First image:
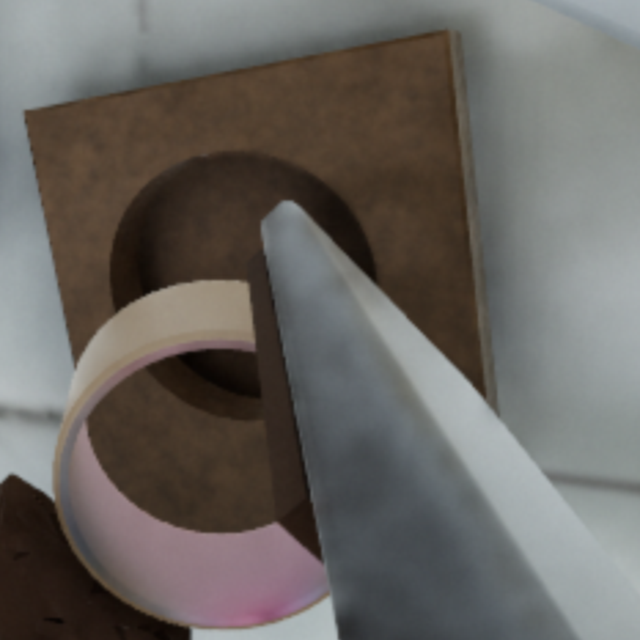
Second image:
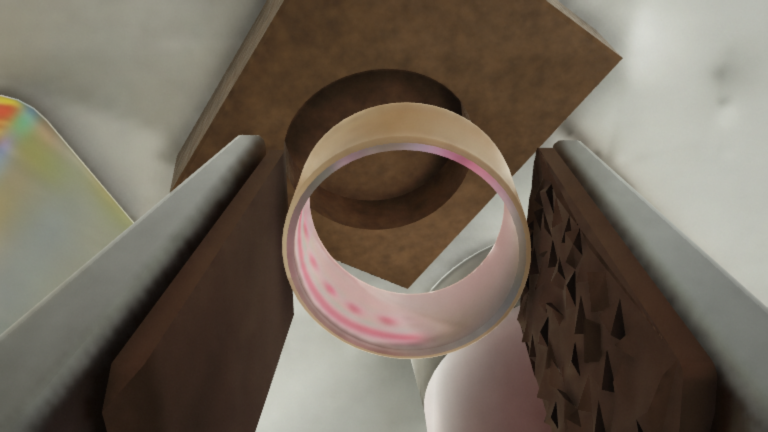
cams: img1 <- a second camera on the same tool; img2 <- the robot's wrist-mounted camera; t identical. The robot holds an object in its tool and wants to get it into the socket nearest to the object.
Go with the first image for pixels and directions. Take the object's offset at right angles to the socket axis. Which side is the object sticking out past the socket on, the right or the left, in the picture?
right
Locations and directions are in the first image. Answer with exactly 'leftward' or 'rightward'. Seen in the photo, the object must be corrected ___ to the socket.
leftward
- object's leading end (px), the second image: (405, 209)
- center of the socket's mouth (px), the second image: (379, 157)
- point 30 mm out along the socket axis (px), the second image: (404, 264)
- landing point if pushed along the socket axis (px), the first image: (292, 347)
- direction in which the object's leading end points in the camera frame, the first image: [0.02, -0.37, 0.93]
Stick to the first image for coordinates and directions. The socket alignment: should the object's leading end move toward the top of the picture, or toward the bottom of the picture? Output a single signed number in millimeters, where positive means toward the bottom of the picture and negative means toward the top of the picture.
-7.6
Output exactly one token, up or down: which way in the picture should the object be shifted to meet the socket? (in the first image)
up
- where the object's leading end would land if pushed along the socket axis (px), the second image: (378, 108)
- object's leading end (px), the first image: (219, 415)
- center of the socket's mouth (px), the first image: (237, 286)
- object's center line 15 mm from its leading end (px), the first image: (219, 480)
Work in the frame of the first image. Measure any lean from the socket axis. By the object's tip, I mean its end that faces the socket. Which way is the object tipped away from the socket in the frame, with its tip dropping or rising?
rising
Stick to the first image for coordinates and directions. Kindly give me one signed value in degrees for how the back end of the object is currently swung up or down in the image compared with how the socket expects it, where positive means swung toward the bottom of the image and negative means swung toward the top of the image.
+4.4°
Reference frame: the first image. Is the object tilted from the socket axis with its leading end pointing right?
no
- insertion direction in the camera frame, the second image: [-0.14, -0.63, 0.76]
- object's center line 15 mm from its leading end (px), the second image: (403, 255)
